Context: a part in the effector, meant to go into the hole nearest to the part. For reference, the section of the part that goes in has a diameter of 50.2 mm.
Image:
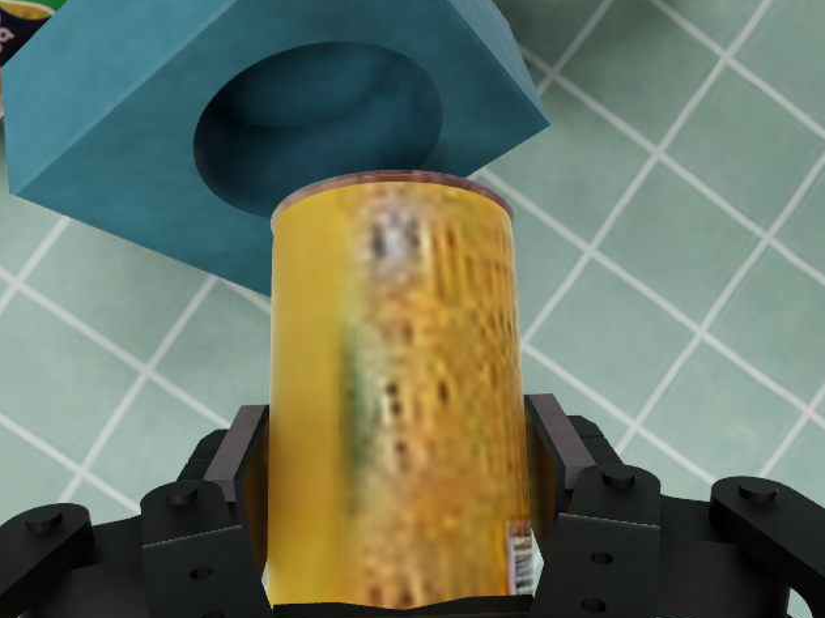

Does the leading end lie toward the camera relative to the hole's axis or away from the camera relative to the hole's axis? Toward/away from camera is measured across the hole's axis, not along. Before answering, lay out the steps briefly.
Leading end at (392, 223), hole at (321, 143)
Gap along the axis ≈ 18.0 mm
Pushed straight in, it lands at (372, 155)
Its miss has a component of 25.9 px away from the camera
Scale that way ≈ 3.08 px/mm
Offset = 25.9 / 3.08 = 8.4 mm
Answer: Away
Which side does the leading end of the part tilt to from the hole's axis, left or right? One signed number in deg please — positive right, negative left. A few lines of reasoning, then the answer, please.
Leading end at (392, 223)
50 mm back along its center line: (397, 464)
If it were straight, that would be at (459, 446)
The difference has a component of 64.6 px left
At about 5.27 px/mm, that's 64.6 / 5.27 = 12.3 mm
Its rear end leans asin(12.3 / 50) = 14° that way, so its leading end points right
Answer: 14
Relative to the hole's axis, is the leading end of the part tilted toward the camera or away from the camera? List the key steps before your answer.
If it were straight, the part would be seen about 57° from end-on
It's seen about 68° from end-on
Its rear end leans 68 - 57 = 11° away from the camera, so its leading end points toward the camera
Answer: Toward
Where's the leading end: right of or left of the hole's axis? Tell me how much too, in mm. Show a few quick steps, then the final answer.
Leading end at (392, 223), hole at (321, 143)
Gap along the axis ≈ 18.0 mm
Pushed straight in, it lands at (372, 155)
Its miss has a component of 45.0 px right
Scale that way ≈ 4.71 px/mm
Offset = 45.0 / 4.71 = 9.6 mm
Answer: 9.6 mm right
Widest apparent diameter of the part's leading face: 243 px
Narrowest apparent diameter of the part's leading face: 96 px
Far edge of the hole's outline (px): (344, 212)
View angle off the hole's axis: 50°
